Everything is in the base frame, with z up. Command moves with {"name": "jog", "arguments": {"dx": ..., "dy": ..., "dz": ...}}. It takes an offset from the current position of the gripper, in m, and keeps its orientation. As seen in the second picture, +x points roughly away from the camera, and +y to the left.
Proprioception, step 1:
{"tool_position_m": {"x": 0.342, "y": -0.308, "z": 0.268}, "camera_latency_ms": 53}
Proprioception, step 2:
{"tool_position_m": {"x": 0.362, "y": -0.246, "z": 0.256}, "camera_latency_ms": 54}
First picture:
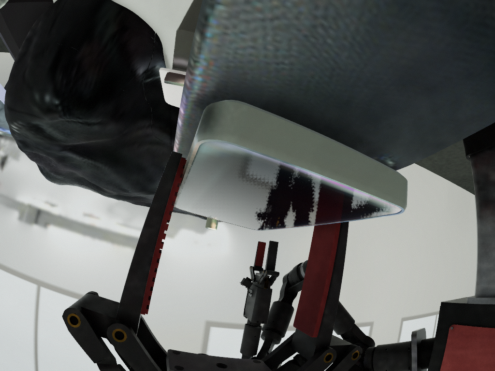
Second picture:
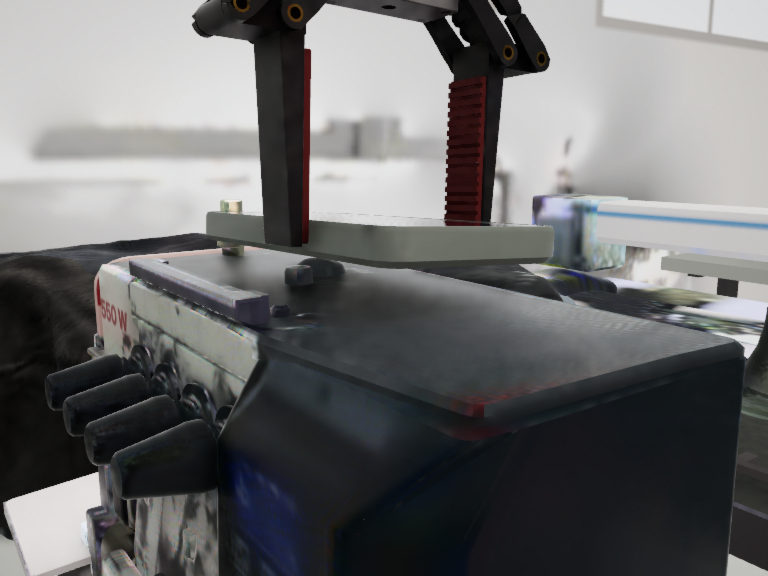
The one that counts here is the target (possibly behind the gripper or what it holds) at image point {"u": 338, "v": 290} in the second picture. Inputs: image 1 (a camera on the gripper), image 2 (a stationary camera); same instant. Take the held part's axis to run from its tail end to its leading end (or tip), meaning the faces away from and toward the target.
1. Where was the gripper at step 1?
{"x": 0.342, "y": -0.308, "z": 0.268}

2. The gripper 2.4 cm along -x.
{"name": "jog", "arguments": {"dx": -0.024, "dy": 0.000, "dz": 0.000}}
